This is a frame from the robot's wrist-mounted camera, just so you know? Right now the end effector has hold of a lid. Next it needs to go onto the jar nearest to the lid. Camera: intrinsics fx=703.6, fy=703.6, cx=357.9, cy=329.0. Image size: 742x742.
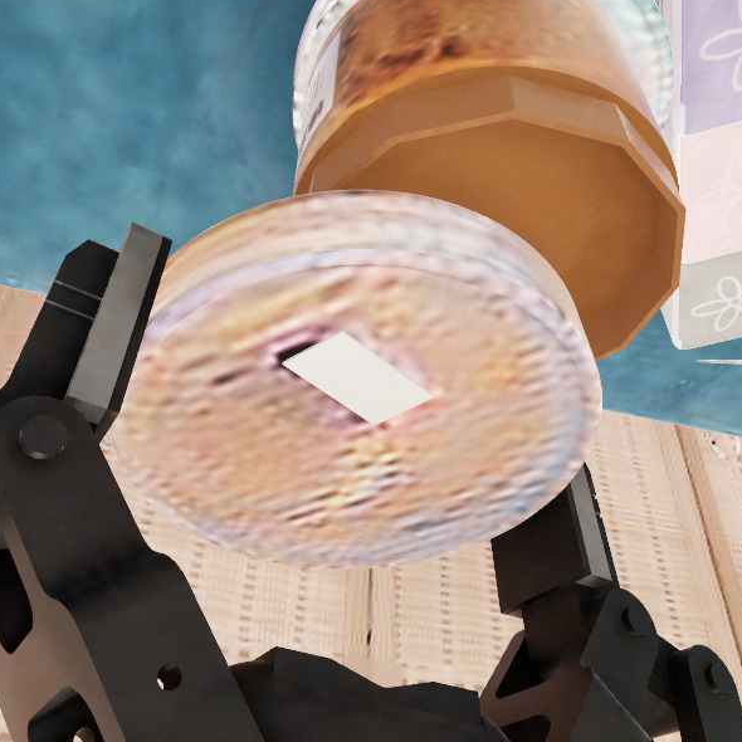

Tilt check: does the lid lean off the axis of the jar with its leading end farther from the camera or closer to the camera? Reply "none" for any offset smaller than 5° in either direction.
Farther

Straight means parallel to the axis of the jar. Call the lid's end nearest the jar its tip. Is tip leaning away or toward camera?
away

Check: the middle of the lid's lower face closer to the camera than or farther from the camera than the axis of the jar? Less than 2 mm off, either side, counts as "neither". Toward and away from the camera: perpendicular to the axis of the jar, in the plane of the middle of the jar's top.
Farther

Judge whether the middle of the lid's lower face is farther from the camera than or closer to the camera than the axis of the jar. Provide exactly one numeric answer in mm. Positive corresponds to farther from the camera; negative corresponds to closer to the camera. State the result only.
4

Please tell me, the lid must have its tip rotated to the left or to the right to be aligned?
To the right.

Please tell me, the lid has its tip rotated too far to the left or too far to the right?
Too far to the left.

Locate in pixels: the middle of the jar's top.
x=483, y=283

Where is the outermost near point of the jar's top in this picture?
x=493, y=111

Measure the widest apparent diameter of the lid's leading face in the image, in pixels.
458 px

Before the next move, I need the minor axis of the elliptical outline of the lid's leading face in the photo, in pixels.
322 px

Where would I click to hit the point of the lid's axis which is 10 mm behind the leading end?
x=356, y=424

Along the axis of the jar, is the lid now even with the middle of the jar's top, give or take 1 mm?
No

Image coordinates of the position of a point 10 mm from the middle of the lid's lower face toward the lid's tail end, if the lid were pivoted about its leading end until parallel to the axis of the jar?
x=352, y=428

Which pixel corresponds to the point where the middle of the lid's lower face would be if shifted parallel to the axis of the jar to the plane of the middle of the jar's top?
x=357, y=303

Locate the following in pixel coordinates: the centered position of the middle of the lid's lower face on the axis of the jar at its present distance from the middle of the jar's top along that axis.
x=493, y=364

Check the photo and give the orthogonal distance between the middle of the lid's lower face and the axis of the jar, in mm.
26 mm
